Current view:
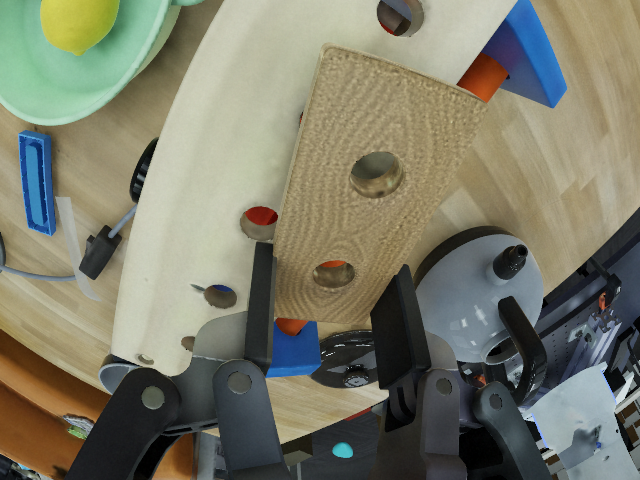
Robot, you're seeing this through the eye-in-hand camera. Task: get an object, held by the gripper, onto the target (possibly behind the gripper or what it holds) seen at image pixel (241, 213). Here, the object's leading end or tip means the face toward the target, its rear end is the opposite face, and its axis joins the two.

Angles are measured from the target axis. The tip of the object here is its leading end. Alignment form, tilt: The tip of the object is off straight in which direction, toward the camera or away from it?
The tip is off straight by 7.1° toward the camera.
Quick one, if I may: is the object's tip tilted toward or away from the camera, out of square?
Toward
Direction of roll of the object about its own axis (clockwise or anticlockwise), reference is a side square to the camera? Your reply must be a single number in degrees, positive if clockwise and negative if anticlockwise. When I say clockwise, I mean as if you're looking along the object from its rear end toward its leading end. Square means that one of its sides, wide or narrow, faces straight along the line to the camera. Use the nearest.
27.8
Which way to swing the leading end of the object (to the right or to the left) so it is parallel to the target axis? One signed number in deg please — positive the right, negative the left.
-1.0
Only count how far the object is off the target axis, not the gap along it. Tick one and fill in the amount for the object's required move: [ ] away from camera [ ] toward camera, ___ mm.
Away from camera, 7.0 mm
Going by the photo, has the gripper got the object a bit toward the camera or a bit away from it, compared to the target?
A bit toward the camera, 7.0 mm.
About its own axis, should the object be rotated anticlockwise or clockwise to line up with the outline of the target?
clockwise
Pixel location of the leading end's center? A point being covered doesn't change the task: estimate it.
[349, 210]
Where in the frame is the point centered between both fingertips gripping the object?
[327, 268]
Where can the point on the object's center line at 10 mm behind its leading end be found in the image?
[353, 232]
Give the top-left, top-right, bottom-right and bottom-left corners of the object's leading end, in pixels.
[322, 39], [472, 92], [360, 305], [261, 293]
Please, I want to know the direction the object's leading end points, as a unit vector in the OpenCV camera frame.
[-0.06, -0.67, 0.74]
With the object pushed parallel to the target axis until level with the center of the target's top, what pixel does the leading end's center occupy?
[343, 193]
